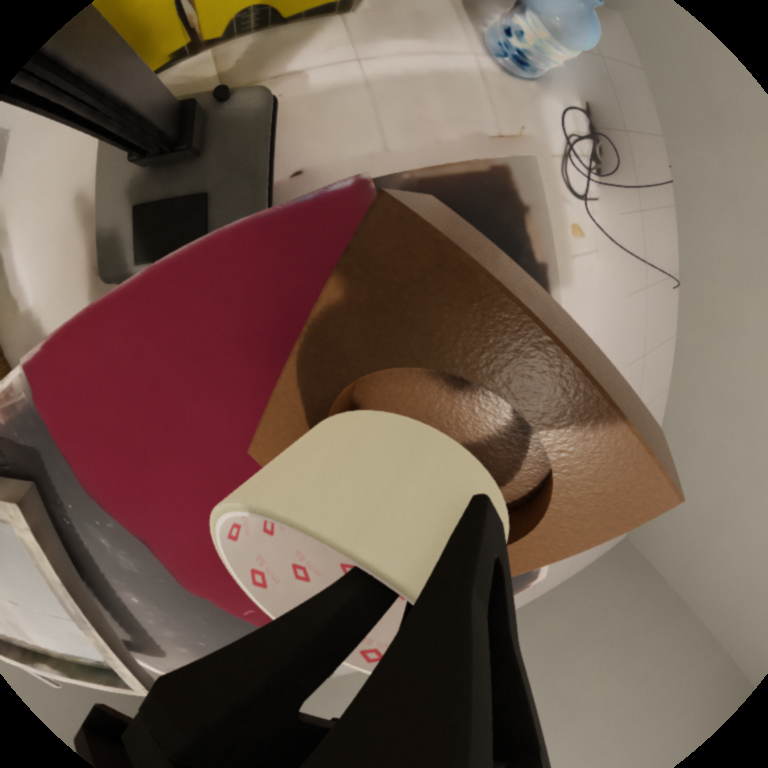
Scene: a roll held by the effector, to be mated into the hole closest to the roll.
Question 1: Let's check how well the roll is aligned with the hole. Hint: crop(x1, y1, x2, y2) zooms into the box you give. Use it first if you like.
crop(150, 170, 620, 640)
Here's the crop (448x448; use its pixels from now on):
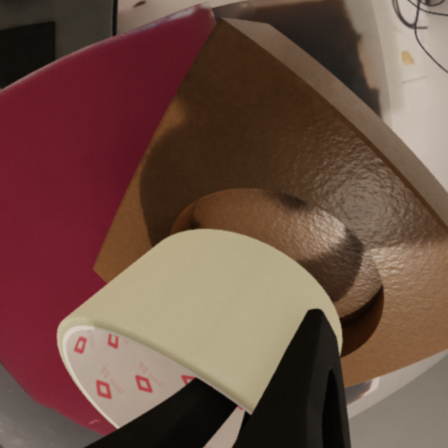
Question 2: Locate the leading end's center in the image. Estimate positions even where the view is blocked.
(230, 327)
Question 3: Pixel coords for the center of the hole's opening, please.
(265, 294)
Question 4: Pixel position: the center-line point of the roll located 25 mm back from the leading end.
(200, 374)
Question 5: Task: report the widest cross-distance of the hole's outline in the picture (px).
228 px
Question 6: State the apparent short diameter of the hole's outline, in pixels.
161 px
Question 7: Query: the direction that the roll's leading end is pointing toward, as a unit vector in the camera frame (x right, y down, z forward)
[0.42, -0.36, 0.83]
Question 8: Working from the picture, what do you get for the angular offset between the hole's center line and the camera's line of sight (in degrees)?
48.5 deg
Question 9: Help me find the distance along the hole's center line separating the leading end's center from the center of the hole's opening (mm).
13.1 mm
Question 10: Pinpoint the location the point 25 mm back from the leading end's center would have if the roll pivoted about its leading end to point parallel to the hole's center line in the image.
(199, 377)
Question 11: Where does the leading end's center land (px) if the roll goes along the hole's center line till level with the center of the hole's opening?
(244, 304)
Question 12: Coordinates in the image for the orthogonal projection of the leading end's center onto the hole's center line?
(252, 318)
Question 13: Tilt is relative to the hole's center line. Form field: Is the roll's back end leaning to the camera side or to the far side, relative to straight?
The back end leans 6.3° to the camera side.
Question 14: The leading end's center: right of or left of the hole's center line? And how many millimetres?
Left, 5.4 mm
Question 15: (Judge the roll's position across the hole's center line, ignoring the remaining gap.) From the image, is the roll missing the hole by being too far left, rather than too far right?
Yes
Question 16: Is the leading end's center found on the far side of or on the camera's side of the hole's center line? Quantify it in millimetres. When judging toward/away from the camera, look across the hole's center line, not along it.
Far side, 11.6 mm
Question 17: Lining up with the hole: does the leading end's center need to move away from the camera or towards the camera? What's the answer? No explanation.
Towards
